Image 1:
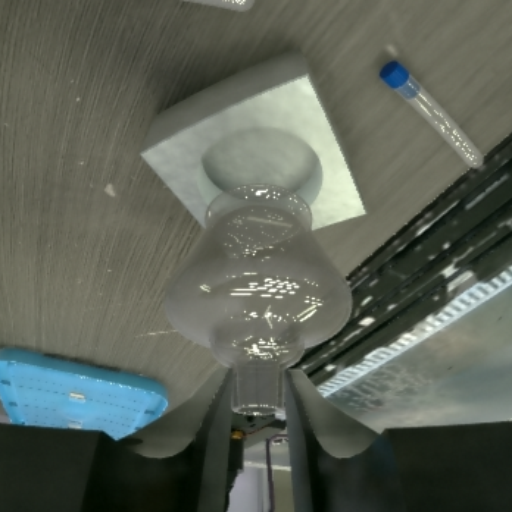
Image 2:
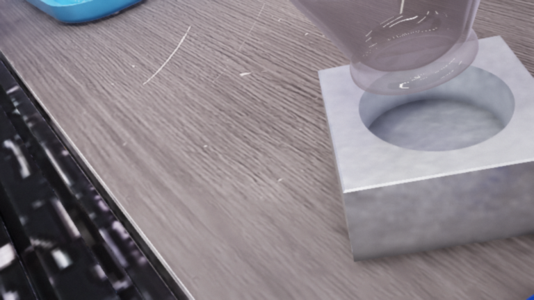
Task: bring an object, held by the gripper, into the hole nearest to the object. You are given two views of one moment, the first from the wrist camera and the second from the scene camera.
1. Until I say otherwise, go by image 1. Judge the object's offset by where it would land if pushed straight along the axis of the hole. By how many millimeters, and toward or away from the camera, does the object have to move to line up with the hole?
8.2 mm toward the camera.
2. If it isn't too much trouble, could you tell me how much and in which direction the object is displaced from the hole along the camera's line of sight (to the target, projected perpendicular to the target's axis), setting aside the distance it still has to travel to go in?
8.2 mm away from the camera
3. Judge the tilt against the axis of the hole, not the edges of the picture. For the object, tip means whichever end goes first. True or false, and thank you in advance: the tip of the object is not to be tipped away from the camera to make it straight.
False
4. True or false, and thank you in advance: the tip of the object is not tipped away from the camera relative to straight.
True
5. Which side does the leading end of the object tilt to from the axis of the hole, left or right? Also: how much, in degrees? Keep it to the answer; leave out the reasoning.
right, 1°
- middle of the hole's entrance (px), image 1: (259, 180)
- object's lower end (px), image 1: (258, 217)
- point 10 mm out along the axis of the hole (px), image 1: (259, 192)
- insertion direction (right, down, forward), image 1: [-0.02, -0.87, 0.48]
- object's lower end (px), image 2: (412, 61)
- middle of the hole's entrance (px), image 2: (433, 102)
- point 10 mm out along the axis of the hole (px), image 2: (433, 82)
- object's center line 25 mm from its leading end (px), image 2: (399, 4)
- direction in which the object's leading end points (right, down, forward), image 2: [0.35, 0.77, 0.54]
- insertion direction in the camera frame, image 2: [0.20, 0.75, 0.63]
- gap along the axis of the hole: 1.90 cm
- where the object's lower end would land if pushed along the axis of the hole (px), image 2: (414, 99)
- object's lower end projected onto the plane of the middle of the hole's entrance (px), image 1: (258, 193)
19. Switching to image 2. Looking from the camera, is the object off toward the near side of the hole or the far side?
Far side
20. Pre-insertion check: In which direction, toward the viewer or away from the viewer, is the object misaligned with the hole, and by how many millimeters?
Away from the viewer, 2.3 mm
